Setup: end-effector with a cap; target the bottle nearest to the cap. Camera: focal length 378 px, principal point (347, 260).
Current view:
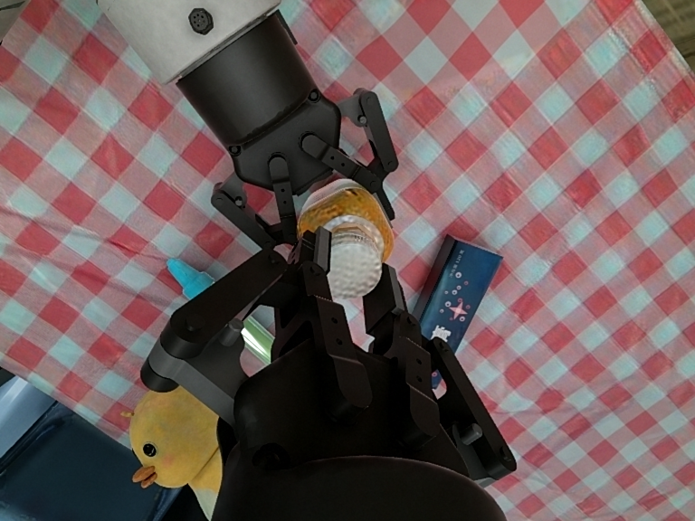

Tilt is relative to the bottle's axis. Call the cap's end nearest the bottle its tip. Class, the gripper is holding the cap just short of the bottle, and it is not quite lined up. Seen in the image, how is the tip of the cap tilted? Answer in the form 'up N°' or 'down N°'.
up 15°
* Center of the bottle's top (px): (350, 254)
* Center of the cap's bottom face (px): (346, 259)
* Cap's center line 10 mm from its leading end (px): (347, 269)
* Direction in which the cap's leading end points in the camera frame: [-0.08, -0.50, 0.87]
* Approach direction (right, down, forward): [-0.06, -0.26, 0.96]
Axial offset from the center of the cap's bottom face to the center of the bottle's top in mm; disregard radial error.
Unclear from nearly end-on: roughly 0 to 19 mm. A look from the side would settle it.
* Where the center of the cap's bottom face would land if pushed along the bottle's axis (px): (345, 255)
